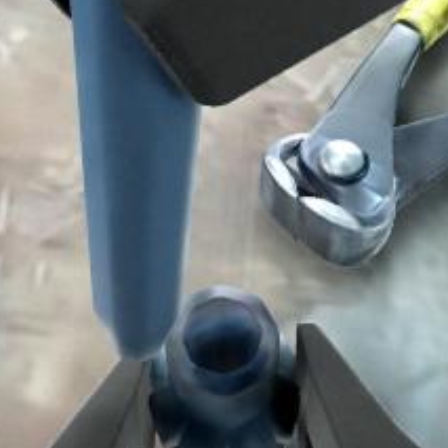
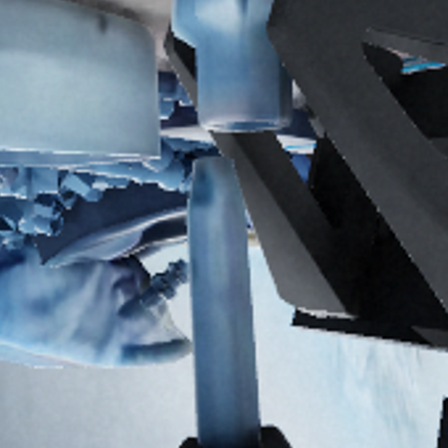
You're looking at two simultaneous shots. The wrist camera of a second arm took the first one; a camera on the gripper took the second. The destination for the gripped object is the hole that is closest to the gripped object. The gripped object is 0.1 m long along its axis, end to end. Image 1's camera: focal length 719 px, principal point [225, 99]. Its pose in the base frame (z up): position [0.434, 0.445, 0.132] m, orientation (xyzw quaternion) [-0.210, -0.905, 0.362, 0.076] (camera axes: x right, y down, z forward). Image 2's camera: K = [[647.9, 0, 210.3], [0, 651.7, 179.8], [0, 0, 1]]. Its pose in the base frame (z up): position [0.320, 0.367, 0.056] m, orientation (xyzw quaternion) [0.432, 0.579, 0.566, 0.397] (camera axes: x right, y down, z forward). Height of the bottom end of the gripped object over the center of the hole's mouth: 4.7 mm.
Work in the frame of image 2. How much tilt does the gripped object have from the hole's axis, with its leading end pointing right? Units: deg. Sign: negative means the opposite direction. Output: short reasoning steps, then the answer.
Leading end at [212, 160]
30 mm back along its center line: [223, 336]
If it were straight, that would be at [217, 334]
The difference has a component of 5.9 px right
At about 5.86 px/mm, that's 5.9 / 5.86 = 1.0 mm
Its back end leans asin(1.0 / 30) = 2° that way, so its leading end points left
Answer: -2

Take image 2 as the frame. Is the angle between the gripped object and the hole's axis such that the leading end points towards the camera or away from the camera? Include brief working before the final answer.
If it were straight, the gripped object would be seen about 86° from end-on
It's seen about 79° from end-on
Its back end leans 86 - 79 = 7° towards the camera, so its leading end points away from the camera
Answer: away

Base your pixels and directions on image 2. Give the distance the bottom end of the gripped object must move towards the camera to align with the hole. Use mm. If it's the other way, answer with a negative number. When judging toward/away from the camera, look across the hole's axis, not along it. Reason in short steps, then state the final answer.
Image 2: leading end at [212, 160], hole at [245, 125]
Image 1: leading end at [137, 336], hole at [222, 334]
Let g be the gap along the axis, d the offset away from image 2's camera, and s the offset to the right in image 2
s ≈ -5.7 mm
In image 2 it looks 5.8 mm out along the axis: 0.99 g + 0.13 d = 5.8
In image 1 it looks -10.5 mm across the axis (right is positive): -0.72 d + 0.69 s = -10.5
Solving: g = 4.7 mm, d = 9.1 mm
Answer: 9.1
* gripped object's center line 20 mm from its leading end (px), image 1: [138, 240]
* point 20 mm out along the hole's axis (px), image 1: [219, 252]
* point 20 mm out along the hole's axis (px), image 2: [249, 250]
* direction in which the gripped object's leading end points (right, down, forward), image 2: [-0.06, -0.99, 0.16]
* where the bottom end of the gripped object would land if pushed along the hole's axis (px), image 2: [212, 133]
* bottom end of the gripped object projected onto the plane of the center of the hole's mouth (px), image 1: [141, 353]

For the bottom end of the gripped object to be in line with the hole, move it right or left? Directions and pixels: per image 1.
right

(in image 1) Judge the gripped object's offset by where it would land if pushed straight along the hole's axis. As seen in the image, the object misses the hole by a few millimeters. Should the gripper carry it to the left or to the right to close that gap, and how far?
To the right, 10.6 mm
